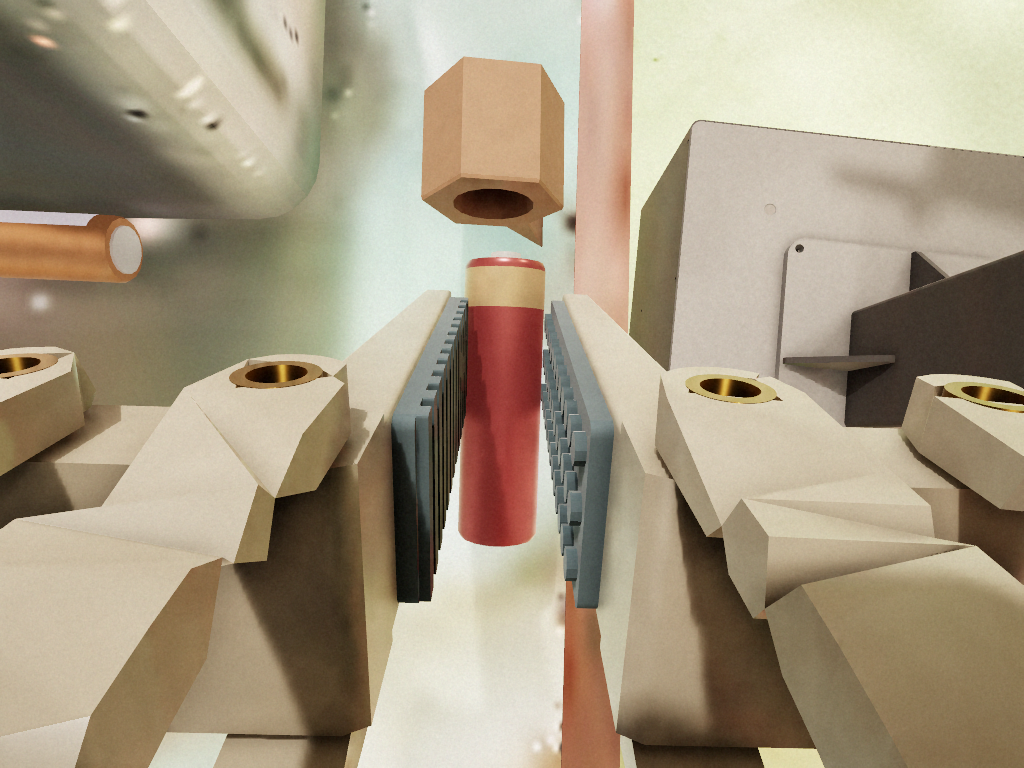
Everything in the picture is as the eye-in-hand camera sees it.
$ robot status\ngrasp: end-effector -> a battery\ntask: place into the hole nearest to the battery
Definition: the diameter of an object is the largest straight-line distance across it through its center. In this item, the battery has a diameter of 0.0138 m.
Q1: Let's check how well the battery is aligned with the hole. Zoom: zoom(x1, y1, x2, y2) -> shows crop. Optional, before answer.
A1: zoom(230, 30, 760, 560)
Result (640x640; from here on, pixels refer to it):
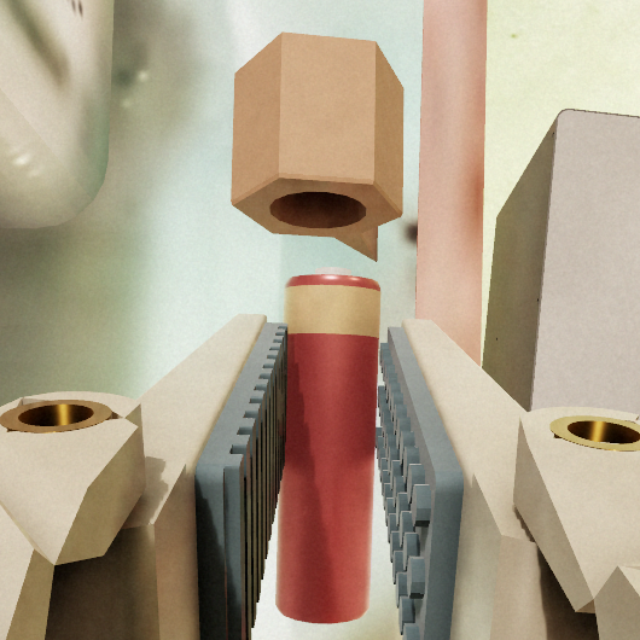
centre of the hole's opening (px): (318, 211)
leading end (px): (333, 270)
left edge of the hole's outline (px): (268, 210)
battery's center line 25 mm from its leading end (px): (327, 443)
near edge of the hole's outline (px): (317, 191)
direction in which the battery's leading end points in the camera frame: [0.03, -1.00, -0.05]
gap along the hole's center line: 11 mm
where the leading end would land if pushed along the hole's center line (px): (334, 197)

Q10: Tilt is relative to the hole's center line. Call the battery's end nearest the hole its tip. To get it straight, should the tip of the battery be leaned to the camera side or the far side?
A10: Lean it 8.0° to the far side.

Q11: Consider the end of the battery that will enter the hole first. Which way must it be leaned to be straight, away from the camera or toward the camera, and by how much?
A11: Away from the camera, 8.0°

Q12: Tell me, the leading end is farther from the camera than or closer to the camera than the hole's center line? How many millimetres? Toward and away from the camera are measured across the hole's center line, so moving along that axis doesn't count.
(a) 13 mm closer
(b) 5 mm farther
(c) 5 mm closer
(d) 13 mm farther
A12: c

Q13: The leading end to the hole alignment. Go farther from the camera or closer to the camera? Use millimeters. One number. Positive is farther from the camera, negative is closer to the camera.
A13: 5

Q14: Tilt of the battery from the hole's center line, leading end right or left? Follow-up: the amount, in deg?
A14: 0.8 degrees right
